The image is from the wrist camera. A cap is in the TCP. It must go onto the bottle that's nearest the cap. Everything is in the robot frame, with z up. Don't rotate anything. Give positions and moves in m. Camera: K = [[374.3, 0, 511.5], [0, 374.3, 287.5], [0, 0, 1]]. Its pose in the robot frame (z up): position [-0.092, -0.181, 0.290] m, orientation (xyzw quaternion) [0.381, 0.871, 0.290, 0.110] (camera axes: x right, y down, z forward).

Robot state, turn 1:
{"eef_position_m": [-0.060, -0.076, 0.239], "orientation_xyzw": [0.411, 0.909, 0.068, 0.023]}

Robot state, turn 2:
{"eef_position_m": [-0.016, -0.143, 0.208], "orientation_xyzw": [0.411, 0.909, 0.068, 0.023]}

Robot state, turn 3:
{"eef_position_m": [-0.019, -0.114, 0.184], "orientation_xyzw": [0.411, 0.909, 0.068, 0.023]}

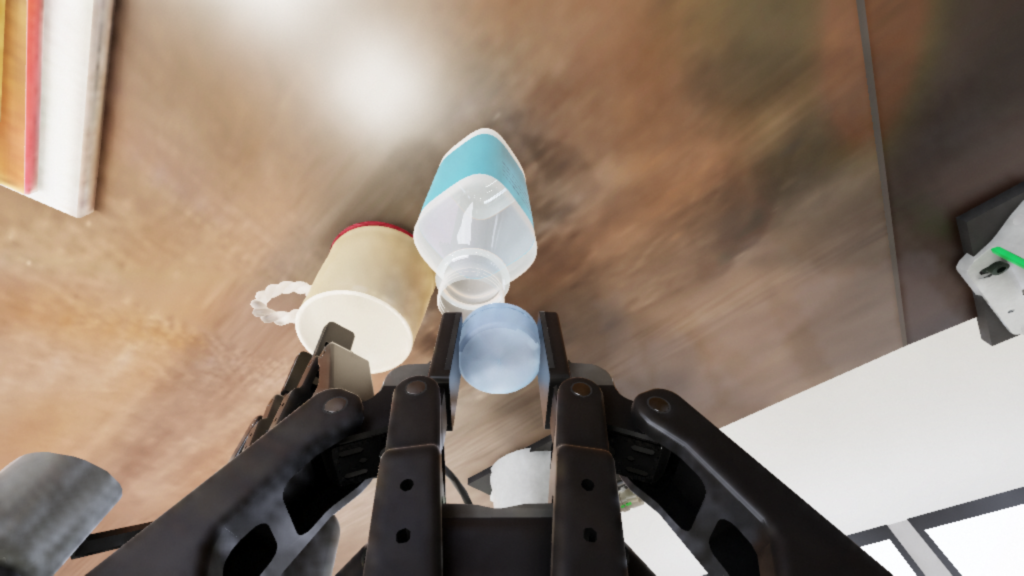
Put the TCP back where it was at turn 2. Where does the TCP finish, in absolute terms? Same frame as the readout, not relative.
[-0.016, -0.143, 0.208]
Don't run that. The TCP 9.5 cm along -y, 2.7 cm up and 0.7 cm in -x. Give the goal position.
[-0.026, -0.209, 0.211]
